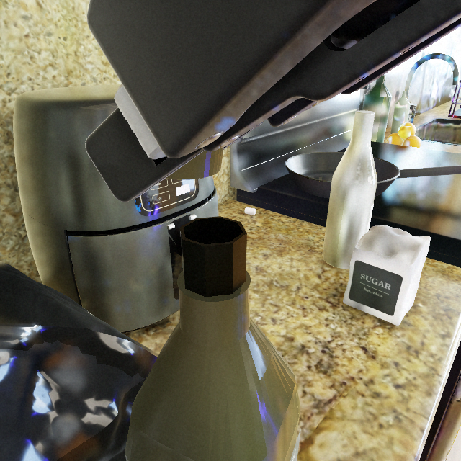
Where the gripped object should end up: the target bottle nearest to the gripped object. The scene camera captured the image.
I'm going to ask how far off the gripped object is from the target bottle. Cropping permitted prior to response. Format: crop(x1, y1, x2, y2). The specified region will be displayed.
crop(80, 100, 310, 330)
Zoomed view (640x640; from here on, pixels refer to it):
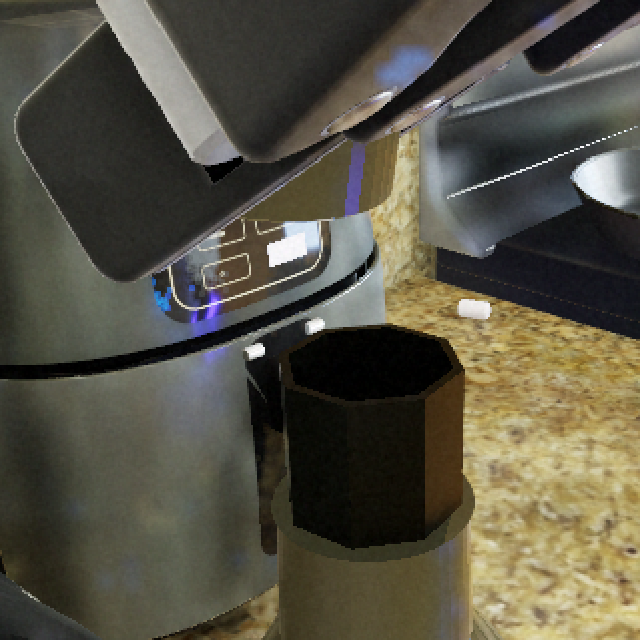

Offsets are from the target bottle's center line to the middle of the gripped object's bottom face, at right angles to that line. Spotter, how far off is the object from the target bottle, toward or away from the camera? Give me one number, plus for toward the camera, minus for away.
+7.0 mm

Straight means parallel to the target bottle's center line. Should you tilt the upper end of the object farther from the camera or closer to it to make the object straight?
farther

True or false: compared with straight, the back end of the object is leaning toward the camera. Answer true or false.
true

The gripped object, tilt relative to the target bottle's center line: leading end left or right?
left

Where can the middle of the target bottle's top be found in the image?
[369, 361]

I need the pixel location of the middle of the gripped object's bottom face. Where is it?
[259, 173]

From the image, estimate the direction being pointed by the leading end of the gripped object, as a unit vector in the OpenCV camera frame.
[-0.15, 0.87, 0.48]

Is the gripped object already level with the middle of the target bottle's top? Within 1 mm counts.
no

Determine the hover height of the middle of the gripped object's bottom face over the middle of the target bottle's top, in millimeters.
29.2

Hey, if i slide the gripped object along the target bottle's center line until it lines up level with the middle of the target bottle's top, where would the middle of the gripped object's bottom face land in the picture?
[275, 389]

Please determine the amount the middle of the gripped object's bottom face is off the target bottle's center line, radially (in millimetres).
14.7
